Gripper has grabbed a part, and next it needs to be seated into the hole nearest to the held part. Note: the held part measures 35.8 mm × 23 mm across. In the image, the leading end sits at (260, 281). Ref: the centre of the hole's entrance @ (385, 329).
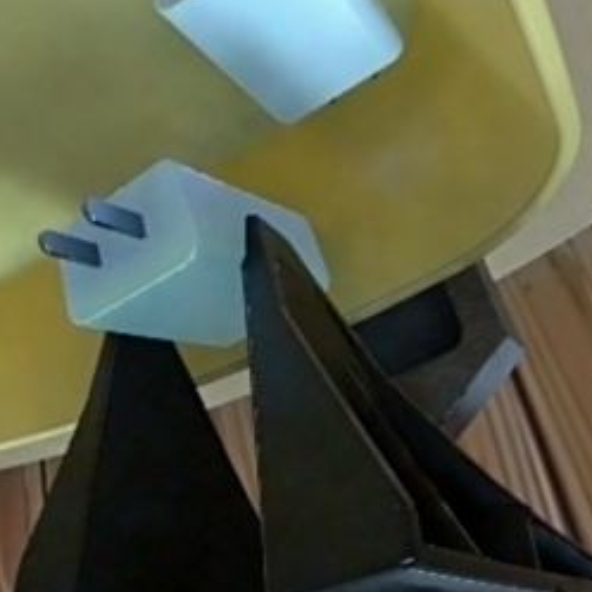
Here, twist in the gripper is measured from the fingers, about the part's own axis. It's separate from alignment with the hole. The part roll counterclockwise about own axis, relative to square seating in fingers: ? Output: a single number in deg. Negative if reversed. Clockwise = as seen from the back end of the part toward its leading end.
0
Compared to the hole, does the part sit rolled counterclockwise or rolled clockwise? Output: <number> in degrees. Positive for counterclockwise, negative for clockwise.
2
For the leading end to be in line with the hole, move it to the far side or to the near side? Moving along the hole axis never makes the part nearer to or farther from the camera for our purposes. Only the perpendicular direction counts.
Near side
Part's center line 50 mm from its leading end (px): (110, 242)
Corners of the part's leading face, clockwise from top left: (195, 273), (302, 207), (335, 289), (218, 352)
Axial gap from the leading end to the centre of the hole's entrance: 44.9 mm
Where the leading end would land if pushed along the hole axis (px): (337, 320)
